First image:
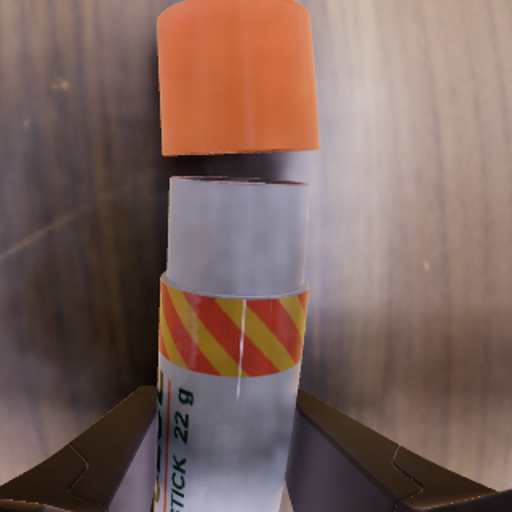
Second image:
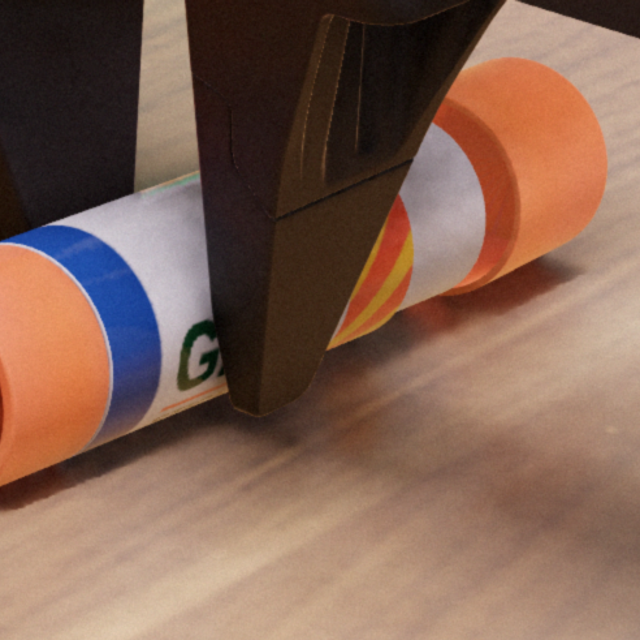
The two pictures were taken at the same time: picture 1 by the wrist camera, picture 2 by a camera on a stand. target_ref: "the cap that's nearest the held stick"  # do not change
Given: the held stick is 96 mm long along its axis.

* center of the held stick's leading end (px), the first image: [240, 179]
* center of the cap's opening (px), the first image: [241, 152]
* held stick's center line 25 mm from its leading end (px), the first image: [232, 317]
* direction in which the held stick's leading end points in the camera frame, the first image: [0.03, -0.98, -0.19]
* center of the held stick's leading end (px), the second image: [409, 204]
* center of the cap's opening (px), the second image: [431, 195]
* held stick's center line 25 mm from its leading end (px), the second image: [294, 248]
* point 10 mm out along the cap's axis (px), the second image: [391, 213]
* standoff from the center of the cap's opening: 5 mm
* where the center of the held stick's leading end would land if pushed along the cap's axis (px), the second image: [428, 195]
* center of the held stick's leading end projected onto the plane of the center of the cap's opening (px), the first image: [238, 152]
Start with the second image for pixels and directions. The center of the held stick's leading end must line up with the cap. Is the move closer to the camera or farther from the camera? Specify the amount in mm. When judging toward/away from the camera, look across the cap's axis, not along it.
0 mm
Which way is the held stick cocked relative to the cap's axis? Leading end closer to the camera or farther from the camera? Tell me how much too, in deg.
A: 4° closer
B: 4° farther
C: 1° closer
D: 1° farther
A
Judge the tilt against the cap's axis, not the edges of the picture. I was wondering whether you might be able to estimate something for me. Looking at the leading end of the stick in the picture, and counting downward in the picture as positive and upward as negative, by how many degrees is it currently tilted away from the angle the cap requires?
+2°
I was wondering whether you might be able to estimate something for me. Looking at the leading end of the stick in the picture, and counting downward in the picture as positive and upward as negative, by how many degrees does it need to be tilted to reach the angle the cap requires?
-2°
